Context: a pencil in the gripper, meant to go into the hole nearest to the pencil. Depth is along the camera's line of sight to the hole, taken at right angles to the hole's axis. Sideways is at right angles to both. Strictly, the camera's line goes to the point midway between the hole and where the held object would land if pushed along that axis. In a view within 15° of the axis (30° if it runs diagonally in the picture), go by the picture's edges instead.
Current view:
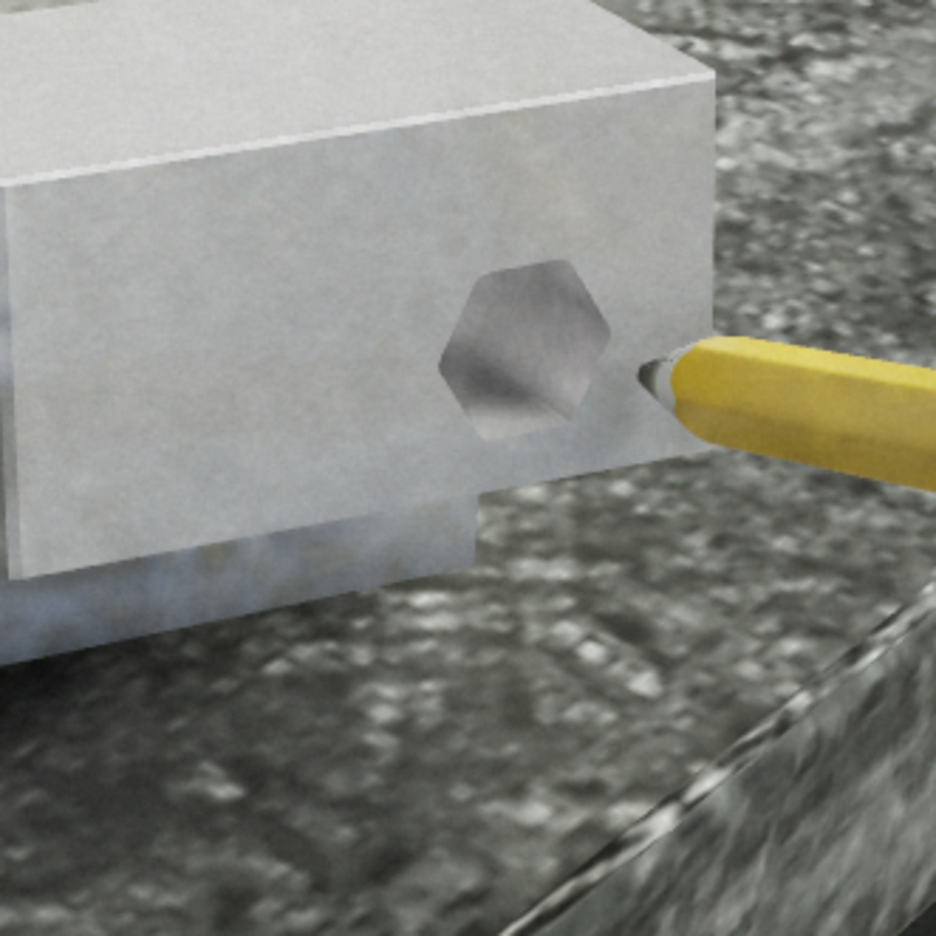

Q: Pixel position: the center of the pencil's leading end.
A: (646, 374)
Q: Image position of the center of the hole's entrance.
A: (525, 349)
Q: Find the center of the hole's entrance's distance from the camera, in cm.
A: 31.9 cm
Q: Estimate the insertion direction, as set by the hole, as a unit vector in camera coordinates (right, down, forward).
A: [-0.40, -0.31, 0.86]
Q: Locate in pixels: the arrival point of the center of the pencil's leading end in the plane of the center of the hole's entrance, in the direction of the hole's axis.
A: (633, 365)
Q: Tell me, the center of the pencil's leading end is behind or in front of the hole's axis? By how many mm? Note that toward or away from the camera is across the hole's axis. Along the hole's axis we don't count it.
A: behind, 8.1 mm
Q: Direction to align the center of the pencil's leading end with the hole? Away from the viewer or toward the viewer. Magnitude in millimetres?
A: toward, 8.1 mm
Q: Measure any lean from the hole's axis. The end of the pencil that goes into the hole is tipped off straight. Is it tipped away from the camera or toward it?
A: away
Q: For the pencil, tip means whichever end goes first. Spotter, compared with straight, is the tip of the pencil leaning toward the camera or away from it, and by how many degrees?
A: Away from the camera, 9°
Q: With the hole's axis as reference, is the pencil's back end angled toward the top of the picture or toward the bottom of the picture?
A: up
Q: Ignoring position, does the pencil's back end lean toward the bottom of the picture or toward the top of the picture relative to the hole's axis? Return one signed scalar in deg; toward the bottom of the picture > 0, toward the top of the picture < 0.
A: -11
